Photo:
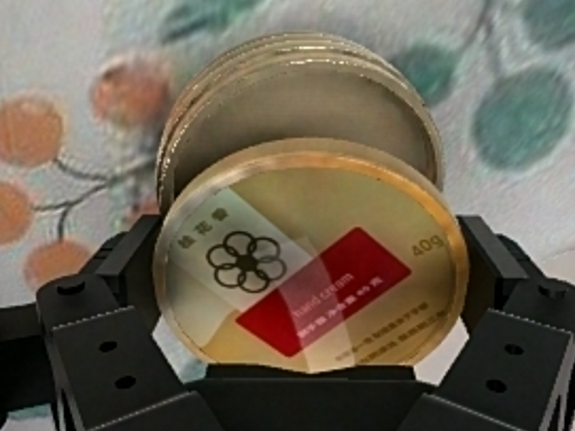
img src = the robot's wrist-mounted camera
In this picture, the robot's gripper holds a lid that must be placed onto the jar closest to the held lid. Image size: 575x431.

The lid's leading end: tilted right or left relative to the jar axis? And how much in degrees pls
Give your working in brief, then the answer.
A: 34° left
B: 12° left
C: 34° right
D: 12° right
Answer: Leading end at [310, 269]
10 mm back along its center line: [310, 299]
If it were straight, that would be at [319, 298]
The difference has a component of 8.6 px left
At about 4.35 px/mm, that's 8.6 / 4.35 = 2.0 mm
Its tail end leans asin(2.0 / 10) = 12° that way, so its leading end points right
So: D
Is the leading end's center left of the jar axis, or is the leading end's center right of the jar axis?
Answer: left
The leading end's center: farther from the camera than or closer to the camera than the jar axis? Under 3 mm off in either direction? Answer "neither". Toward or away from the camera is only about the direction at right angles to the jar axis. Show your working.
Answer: Leading end at [310, 269], jar at [308, 197]
Gap along the axis ≈ 8.4 mm
Pushed straight on, it lands at [303, 248]
Its miss has a component of 46.6 px farther from the camera
Scale that way ≈ 3.18 px/mm
Offset = 46.6 / 3.18 = 14.7 mm
So: farther
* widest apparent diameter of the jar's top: 291 px
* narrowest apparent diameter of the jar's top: 241 px
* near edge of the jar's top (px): [267, 67]
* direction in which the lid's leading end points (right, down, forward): [0.01, -0.47, 0.88]
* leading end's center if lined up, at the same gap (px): [315, 217]
